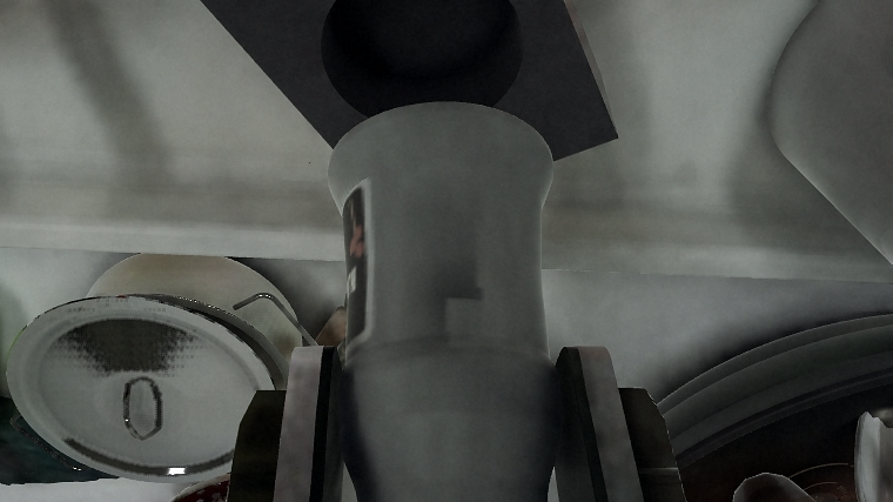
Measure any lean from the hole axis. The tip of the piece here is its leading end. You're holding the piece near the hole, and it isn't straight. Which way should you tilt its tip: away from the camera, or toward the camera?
away

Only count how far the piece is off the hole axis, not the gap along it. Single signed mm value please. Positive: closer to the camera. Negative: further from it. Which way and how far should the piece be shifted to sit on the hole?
2.3

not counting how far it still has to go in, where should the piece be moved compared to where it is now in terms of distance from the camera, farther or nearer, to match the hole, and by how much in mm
nearer, 2.3 mm

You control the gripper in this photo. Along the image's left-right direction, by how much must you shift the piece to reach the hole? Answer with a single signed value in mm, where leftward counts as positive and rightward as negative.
+2.8 mm
